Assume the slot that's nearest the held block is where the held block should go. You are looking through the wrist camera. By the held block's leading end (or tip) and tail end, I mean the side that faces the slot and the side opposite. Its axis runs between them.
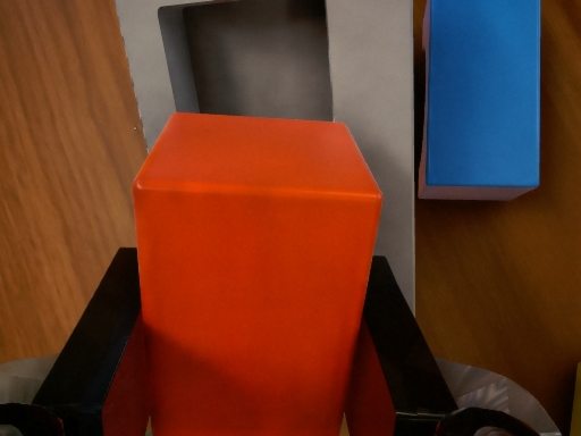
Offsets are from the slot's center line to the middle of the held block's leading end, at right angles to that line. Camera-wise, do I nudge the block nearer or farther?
nearer

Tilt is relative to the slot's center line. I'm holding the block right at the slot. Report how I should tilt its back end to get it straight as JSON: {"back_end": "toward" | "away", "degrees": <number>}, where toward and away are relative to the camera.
{"back_end": "toward", "degrees": 3}

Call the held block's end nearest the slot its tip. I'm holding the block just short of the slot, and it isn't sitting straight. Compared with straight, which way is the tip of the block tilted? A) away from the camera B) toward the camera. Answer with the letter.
B

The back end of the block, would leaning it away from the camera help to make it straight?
No

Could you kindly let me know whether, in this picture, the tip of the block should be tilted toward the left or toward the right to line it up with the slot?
The tip should be tilted toward the right.

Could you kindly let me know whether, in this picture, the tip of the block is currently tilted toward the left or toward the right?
The tip is tilted toward the left.

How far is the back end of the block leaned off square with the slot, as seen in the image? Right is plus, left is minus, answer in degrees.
7°

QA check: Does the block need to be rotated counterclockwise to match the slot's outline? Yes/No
Yes

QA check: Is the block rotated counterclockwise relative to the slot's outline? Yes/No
No
